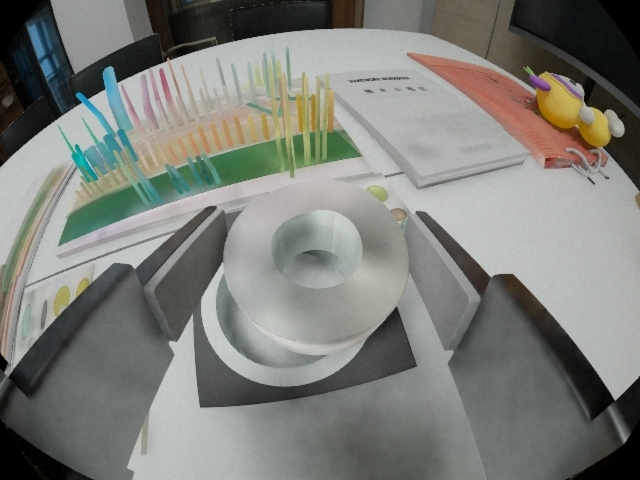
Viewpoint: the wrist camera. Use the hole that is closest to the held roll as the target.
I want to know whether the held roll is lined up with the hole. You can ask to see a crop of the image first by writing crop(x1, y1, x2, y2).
crop(130, 130, 460, 460)
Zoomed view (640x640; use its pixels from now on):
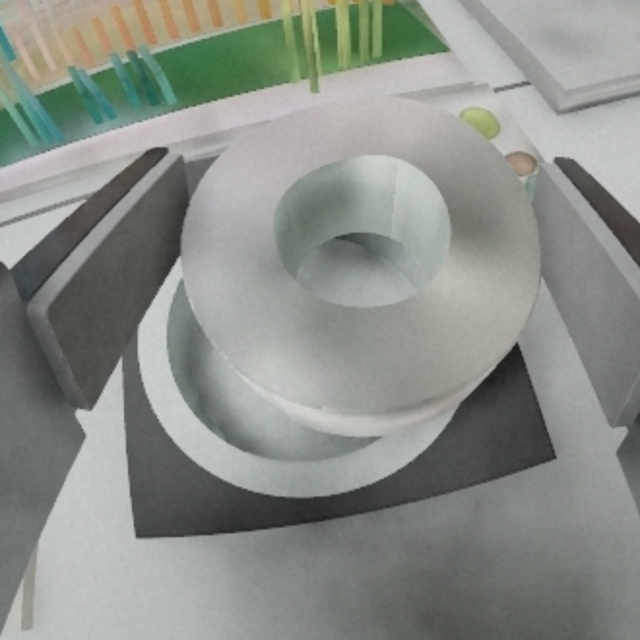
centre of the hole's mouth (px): [299, 320]
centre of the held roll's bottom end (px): [362, 292]
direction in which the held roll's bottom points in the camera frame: [-0.01, 0.55, 0.84]
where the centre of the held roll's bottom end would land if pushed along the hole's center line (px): [363, 301]
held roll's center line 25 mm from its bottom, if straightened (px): [359, 234]

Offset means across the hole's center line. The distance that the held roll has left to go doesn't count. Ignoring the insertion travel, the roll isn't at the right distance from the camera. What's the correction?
Bring it closer to the camera.

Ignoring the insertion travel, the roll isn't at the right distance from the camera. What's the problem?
It's too far from the camera.

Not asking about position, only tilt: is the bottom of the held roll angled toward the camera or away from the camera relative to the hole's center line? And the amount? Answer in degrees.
away, 1 degree

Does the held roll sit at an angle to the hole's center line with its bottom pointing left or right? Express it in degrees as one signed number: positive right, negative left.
-1

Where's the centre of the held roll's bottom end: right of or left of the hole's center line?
right

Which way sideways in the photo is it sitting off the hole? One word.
right
